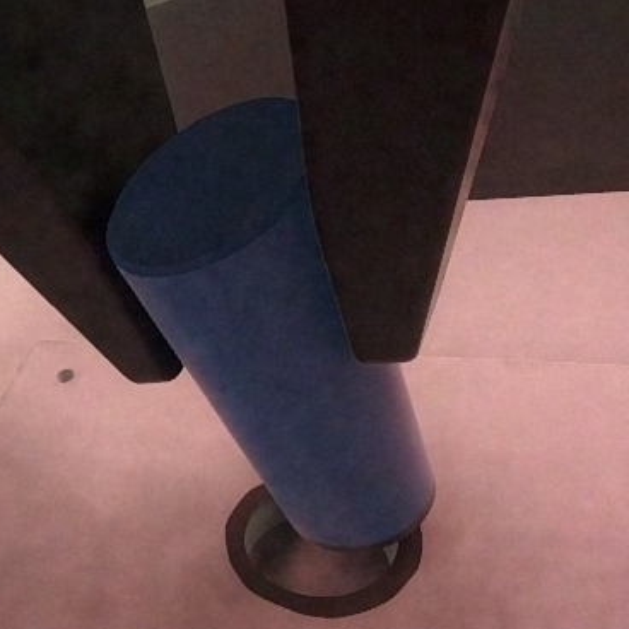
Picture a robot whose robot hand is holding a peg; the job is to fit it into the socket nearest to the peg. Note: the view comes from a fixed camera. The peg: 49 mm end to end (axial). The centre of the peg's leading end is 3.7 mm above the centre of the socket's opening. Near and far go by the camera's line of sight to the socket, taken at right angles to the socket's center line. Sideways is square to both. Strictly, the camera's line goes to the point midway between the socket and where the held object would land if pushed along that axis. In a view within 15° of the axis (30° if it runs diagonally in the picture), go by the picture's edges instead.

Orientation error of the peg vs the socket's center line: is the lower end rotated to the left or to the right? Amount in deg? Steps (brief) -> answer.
Lower end at (356, 494)
30 mm back along its center line: (283, 345)
If it were straight, that would be at (380, 292)
The difference has a component of 92.6 px to the left
At about 12.65 px/mm, that's 92.6 / 12.65 = 7.3 mm
Its top leans asin(7.3 / 30) = 14° that way, so its lower end points to the right
Answer: right, 14°
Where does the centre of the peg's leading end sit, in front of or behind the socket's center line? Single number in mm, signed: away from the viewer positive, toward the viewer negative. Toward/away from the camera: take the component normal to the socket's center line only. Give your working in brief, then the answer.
Lower end at (356, 494), socket at (317, 536)
Gap along the axis ≈ 3.7 mm
Pushed straight in, it lands at (354, 511)
Its miss has a component of 26.9 px away from the viewer
Scale that way ≈ 6.6 px/mm
Offset = 26.9 / 6.6 = 4.1 mm
Answer: 4.1
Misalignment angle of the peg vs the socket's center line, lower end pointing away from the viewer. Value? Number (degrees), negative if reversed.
9
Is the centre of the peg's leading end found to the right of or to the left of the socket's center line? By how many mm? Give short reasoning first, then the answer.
Lower end at (356, 494), socket at (317, 536)
Gap along the axis ≈ 3.7 mm
Pushed straight in, it lands at (354, 511)
Its miss has a component of 35.1 px to the right
Scale that way ≈ 9.07 px/mm
Offset = 35.1 / 9.07 = 3.9 mm
Answer: right, 3.9 mm
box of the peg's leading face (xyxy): [286, 437, 436, 554]
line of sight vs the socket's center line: 33°
